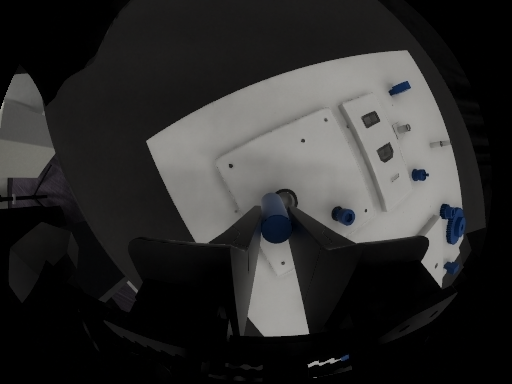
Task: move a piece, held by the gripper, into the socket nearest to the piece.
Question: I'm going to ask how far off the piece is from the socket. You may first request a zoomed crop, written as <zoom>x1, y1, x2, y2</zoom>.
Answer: <zoom>220, 160, 320, 260</zoom>
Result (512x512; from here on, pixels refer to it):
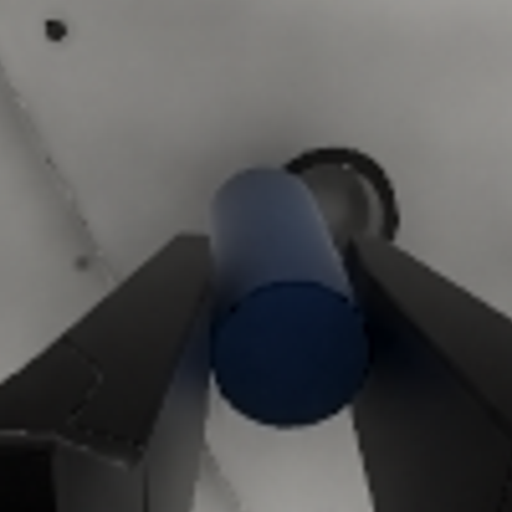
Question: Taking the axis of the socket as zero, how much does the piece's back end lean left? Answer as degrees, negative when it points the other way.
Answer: 6
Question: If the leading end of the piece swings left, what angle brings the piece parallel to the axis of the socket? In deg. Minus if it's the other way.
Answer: 6
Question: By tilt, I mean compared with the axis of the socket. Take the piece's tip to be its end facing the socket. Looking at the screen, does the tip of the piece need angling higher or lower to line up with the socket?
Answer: Lower
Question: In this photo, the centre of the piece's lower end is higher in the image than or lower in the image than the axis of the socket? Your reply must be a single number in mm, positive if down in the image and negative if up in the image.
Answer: -1
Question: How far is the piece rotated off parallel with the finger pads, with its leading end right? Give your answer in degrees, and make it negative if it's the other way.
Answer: 0
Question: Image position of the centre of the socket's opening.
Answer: (330, 219)
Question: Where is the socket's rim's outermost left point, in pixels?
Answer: (275, 220)
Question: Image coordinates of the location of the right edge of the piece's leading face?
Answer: (317, 219)
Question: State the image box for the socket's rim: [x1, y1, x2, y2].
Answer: [275, 163, 383, 274]
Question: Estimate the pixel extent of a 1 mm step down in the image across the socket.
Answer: 6.5
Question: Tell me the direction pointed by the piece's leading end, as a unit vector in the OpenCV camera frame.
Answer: [0.02, -0.21, 0.98]
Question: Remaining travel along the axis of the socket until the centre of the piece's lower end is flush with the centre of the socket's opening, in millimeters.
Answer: Can't tell exactly from nearly end-on: about 0 to 14 mm. A side view would settle it.
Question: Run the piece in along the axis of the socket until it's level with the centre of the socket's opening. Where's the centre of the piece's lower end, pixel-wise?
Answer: (259, 216)
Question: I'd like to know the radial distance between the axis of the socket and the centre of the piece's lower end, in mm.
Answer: 11 mm
